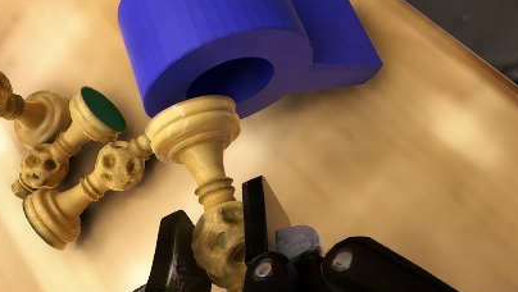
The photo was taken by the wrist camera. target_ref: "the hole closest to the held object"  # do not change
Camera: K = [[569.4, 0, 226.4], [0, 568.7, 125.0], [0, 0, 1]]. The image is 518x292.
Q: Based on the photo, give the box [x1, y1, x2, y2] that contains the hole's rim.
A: [186, 57, 273, 109]

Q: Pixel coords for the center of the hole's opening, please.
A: [230, 84]

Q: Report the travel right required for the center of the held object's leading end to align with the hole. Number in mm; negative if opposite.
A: 16.6

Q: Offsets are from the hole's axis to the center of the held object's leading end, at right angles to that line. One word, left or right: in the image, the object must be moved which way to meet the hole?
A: right

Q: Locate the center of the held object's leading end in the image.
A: [190, 118]

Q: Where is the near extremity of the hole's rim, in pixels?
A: [224, 62]

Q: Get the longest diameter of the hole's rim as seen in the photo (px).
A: 93 px

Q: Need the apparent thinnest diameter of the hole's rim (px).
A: 43 px

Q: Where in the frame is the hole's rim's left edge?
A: [186, 100]

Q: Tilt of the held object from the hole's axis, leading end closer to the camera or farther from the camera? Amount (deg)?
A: Closer, 3.8 degrees

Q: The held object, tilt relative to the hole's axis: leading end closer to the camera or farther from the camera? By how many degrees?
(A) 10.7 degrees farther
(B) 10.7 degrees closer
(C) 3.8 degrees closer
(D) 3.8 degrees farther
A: C

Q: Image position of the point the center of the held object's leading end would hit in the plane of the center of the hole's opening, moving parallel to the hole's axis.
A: [183, 96]

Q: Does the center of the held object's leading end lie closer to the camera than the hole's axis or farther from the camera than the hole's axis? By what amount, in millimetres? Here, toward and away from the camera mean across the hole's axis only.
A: Closer, 3.7 mm

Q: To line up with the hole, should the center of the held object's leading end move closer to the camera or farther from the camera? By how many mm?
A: Farther, 3.7 mm
